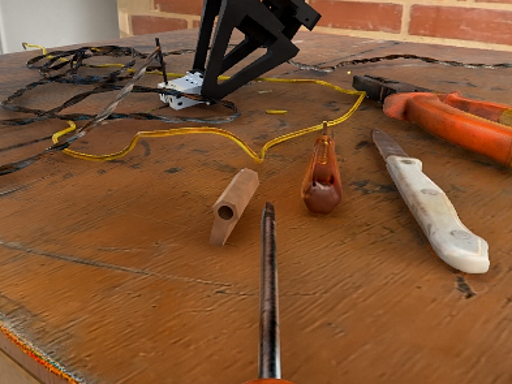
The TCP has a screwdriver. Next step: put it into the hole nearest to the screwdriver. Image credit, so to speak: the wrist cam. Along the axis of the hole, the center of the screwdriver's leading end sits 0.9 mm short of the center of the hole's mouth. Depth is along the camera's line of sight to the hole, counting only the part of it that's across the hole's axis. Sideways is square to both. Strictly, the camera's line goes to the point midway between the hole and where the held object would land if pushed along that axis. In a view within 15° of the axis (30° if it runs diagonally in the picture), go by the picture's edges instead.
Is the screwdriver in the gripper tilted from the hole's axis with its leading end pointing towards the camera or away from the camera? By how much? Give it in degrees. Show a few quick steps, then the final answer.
Leading end at [268, 202]
50 mm back along its center line: [269, 268]
If it were straight, that would be at [233, 269]
The difference has a component of 16.4 px towards the camera
At about 2.7 px/mm, that's 16.4 / 2.7 = 6.1 mm
Its tail end leans asin(6.1 / 50) = 7° that way, so its leading end points away from the camera
Final answer: Away, 7°

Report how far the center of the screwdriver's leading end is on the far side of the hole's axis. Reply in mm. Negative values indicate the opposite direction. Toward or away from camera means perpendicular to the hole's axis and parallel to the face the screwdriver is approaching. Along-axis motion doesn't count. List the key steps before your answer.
Leading end at [268, 202], hole at [225, 212]
Gap along the axis ≈ 0.9 mm
Pushed straight in, it lands at [268, 201]
Its miss has a component of 31.5 px towards the camera
Scale that way ≈ 2.18 px/mm
Offset = 31.5 / 2.18 = 14.4 mm
Final answer: -14.4

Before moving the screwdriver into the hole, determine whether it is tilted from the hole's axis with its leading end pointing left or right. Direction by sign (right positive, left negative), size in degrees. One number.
-11

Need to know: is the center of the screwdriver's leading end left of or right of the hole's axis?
Right
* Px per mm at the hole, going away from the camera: 2.1
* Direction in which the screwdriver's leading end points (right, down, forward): [0.02, -0.38, 0.92]
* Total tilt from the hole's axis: 13°
